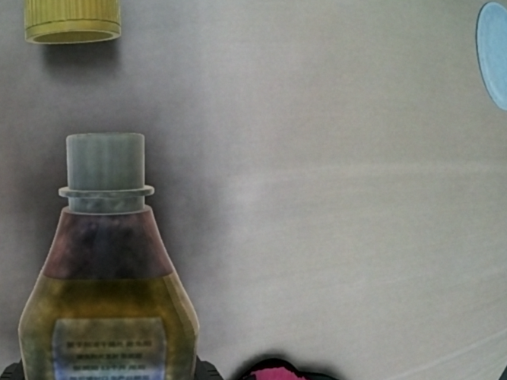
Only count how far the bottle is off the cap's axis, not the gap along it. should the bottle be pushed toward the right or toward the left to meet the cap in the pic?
toward the left
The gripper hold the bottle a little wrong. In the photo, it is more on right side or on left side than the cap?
Right side
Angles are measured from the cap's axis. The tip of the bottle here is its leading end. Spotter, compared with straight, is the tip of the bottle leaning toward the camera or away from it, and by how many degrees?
Away from the camera, 11°
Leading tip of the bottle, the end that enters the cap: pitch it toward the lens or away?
Toward the lens
